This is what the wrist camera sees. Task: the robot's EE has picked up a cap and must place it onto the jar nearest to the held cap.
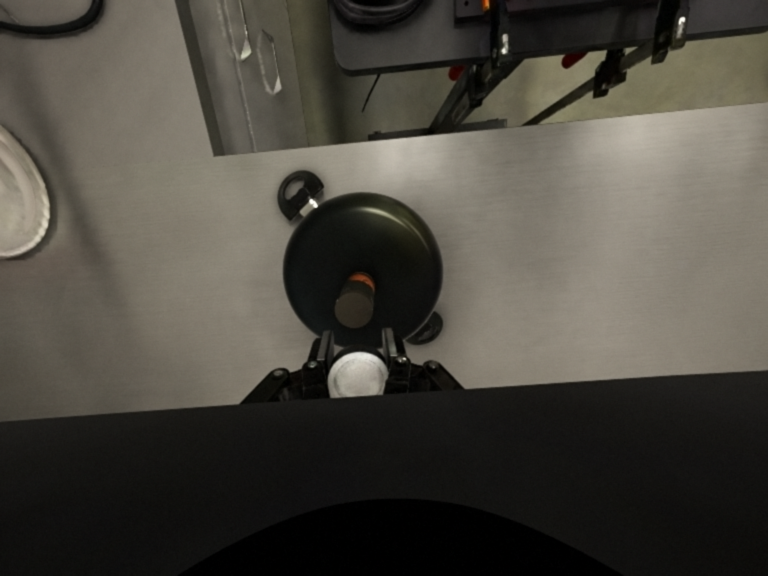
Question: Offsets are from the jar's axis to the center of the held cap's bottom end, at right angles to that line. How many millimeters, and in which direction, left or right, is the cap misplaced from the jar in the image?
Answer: 13.4 mm, right
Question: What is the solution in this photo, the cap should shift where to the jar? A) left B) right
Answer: A
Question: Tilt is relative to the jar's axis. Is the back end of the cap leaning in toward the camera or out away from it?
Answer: toward
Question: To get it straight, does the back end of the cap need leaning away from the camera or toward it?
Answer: Away from the camera
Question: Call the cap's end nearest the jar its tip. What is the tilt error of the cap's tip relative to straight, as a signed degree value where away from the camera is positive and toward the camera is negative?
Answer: +5.8°
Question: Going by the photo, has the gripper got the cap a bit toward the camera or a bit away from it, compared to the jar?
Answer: A bit away from the camera, 1.8 mm.
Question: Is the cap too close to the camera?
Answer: No.
